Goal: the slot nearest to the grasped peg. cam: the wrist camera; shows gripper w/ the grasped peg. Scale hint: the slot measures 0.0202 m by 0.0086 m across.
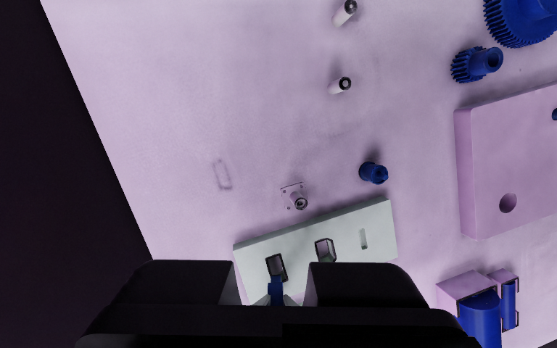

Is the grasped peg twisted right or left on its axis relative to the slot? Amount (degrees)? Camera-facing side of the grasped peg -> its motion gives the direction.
Right, 7.8°

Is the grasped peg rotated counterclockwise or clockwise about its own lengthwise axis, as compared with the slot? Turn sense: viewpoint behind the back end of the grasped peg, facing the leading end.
Clockwise

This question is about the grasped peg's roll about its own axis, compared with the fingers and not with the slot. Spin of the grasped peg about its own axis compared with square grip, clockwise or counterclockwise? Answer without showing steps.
Counterclockwise

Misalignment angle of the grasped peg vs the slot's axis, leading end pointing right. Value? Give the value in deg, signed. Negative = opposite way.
12.5

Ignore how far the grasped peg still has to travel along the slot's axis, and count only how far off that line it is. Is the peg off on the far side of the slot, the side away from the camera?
Yes

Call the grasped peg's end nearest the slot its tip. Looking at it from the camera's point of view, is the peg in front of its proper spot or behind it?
behind
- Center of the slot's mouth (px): (276, 269)
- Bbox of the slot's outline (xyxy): [267, 255, 286, 283]
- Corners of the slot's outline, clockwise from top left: (267, 259), (279, 255), (286, 279), (274, 283)
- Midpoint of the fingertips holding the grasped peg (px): (276, 300)
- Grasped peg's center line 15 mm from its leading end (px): (276, 303)
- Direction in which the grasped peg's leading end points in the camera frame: [0.02, -0.28, 0.96]
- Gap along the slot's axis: 5.1 mm
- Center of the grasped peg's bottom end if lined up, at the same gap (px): (278, 274)
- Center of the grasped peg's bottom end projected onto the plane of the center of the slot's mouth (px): (276, 281)
